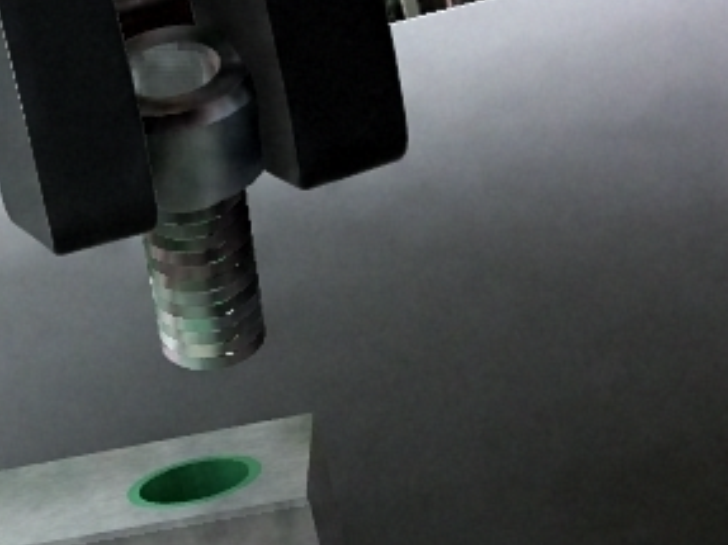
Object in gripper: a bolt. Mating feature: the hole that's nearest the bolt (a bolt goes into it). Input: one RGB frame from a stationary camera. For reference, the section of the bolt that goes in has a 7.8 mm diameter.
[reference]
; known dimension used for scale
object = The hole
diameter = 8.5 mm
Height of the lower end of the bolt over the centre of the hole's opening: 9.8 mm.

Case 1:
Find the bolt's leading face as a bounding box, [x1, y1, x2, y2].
[161, 303, 265, 370]

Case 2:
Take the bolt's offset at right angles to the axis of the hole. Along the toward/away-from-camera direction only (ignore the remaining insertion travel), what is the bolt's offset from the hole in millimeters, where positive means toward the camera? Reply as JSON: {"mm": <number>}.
{"mm": -3.5}

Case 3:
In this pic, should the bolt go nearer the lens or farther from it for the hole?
Nearer

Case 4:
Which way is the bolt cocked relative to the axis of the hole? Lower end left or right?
left

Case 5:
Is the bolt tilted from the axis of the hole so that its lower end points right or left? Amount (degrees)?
left, 3°

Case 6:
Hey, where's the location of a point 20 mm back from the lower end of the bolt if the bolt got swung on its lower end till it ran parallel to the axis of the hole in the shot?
[153, 82]

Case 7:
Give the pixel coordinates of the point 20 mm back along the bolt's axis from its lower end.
[178, 119]

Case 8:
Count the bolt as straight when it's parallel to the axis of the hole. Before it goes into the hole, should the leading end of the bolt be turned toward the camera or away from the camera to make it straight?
toward

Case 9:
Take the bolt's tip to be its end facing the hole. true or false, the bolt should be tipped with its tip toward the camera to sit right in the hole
true

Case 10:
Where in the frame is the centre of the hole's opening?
[193, 481]

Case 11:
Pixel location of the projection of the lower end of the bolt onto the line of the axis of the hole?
[164, 361]

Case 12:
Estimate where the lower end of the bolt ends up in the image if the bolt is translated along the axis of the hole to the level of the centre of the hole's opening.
[241, 455]

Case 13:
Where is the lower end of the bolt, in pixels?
[213, 336]

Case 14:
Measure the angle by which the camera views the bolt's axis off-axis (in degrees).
51°

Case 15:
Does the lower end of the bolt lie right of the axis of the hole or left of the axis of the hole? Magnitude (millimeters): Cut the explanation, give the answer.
right, 3.9 mm

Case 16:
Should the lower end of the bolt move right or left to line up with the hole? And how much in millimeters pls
left, 3.9 mm

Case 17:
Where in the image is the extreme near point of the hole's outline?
[197, 499]
